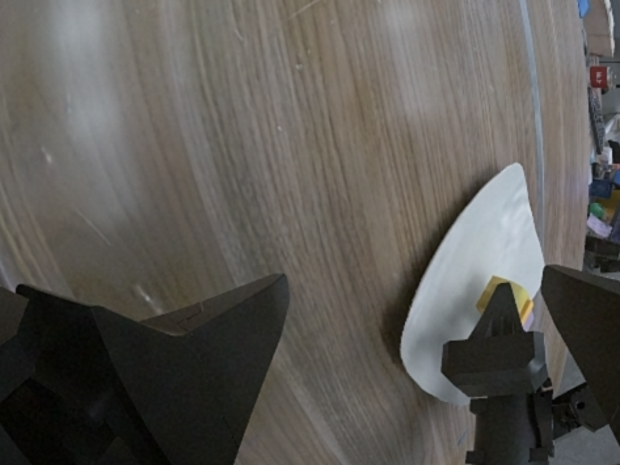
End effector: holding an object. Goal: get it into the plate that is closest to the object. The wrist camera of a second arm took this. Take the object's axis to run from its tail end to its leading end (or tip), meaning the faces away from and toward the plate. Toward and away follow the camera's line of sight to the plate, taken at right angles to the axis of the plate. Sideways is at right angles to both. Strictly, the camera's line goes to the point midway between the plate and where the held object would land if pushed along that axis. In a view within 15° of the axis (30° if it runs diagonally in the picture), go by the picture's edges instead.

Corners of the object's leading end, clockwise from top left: (492, 275), (506, 307), (491, 333), (475, 305)
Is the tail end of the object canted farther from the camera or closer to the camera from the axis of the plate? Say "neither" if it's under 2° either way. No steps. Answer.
neither
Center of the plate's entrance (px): (487, 296)
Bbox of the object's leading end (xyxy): [475, 275, 506, 333]
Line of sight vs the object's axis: 67°
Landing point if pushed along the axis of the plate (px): (482, 303)
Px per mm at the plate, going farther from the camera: 0.4
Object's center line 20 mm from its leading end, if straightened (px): (511, 313)
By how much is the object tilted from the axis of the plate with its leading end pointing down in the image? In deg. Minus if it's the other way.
0
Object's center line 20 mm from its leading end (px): (511, 313)
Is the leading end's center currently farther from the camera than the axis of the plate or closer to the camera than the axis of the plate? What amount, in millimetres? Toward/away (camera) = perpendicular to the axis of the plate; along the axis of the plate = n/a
Can't tell exactly from this view: probably between 7 mm closer and 6 mm farther. A closer look or another angle would help.
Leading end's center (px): (492, 306)
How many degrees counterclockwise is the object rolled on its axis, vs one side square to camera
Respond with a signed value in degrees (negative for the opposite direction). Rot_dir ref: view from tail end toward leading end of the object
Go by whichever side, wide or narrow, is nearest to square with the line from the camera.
-20
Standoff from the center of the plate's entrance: 10 mm
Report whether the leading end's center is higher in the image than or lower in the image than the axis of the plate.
Lower
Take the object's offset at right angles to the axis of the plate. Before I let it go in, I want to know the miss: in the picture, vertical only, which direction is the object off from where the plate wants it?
Down
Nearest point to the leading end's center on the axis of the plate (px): (496, 299)
